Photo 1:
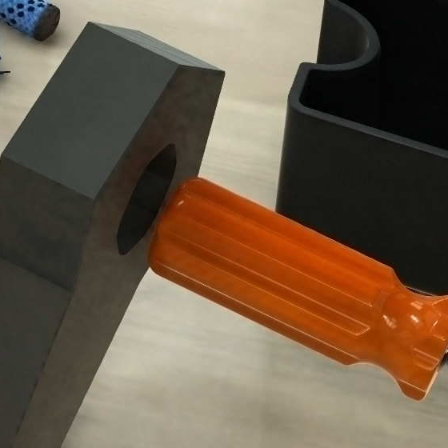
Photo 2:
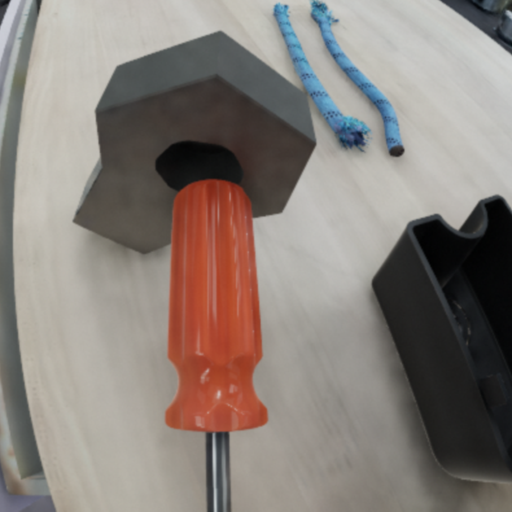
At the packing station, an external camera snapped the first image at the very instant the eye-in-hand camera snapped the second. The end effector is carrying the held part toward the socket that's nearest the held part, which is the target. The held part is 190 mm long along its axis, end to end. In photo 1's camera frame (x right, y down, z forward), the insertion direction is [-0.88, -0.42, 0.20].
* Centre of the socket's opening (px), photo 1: x=147, y=199
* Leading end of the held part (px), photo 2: x=212, y=194
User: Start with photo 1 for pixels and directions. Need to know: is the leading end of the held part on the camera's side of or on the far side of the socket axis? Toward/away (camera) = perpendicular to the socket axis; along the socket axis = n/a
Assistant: Far side
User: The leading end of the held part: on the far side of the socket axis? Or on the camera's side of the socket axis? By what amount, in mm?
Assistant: 10.1 mm to the far side
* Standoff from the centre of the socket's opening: 4.1 mm
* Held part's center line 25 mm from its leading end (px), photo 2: x=213, y=254
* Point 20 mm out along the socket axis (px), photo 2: x=193, y=215
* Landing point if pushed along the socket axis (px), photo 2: x=212, y=186
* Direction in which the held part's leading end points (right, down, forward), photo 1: [-0.90, -0.43, 0.09]
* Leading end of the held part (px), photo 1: x=164, y=218
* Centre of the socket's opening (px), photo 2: x=199, y=171
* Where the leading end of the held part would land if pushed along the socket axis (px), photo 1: x=151, y=212
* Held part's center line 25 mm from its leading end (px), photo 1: x=246, y=257
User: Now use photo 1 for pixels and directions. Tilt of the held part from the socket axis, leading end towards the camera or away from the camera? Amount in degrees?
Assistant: 6 degrees towards
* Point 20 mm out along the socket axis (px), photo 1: x=211, y=230
